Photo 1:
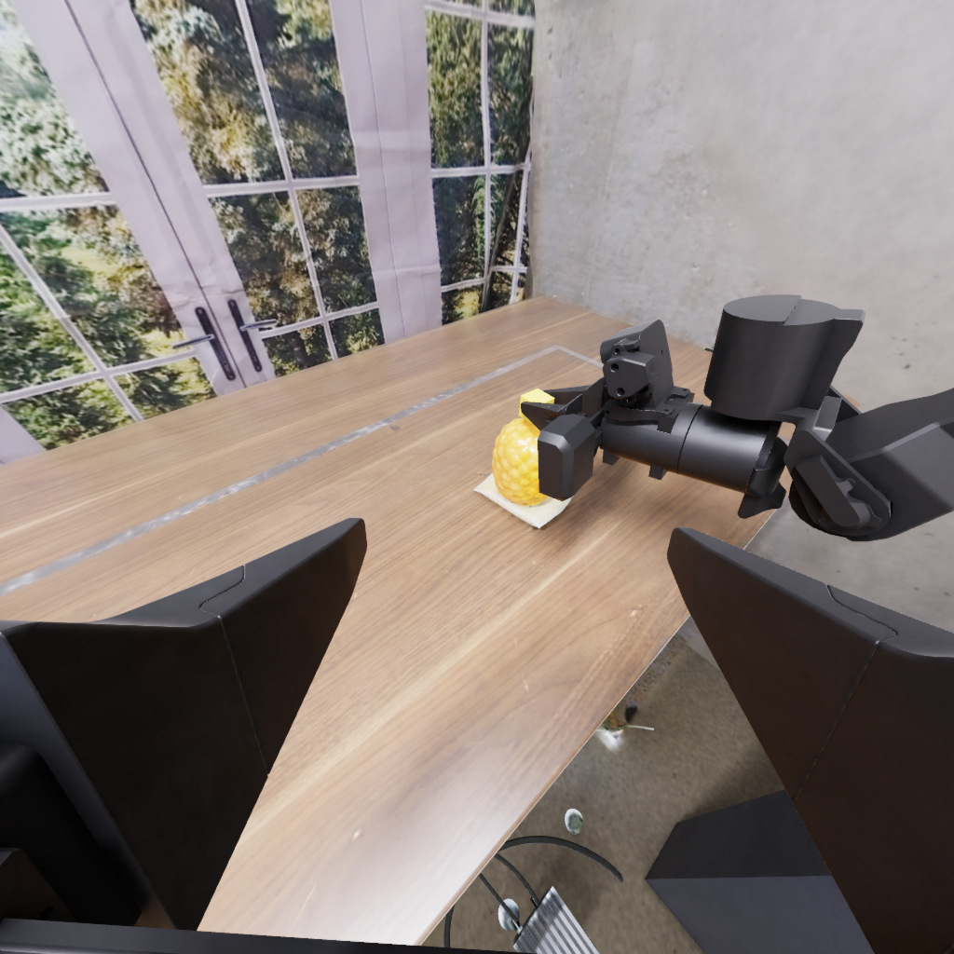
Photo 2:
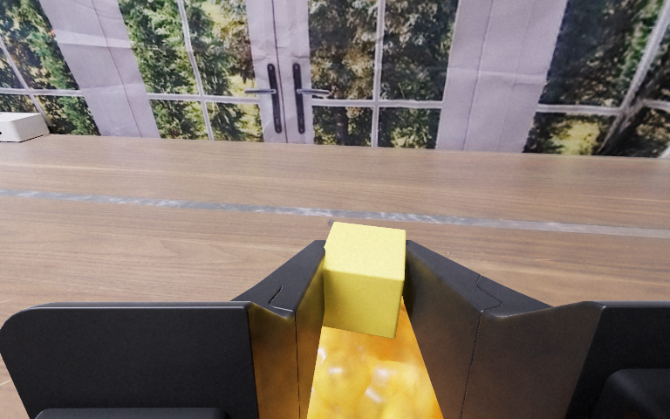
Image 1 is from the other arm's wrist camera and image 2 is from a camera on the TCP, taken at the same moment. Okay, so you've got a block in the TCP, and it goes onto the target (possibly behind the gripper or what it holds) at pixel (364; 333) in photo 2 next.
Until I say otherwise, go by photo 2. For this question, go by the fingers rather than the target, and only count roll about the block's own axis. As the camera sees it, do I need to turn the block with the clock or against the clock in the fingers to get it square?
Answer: against
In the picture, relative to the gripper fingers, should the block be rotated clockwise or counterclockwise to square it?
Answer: It should be rotated counterclockwise.
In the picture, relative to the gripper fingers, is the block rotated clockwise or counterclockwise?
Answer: It's rotated clockwise.
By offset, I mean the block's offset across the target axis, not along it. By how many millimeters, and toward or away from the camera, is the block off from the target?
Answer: 2.9 mm away from the camera.
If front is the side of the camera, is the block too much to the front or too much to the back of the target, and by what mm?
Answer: Too much to the back, 2.9 mm.
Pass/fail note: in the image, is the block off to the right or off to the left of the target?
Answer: Off to the left
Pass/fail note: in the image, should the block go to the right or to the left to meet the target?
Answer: To the right
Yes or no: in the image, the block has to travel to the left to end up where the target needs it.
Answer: No
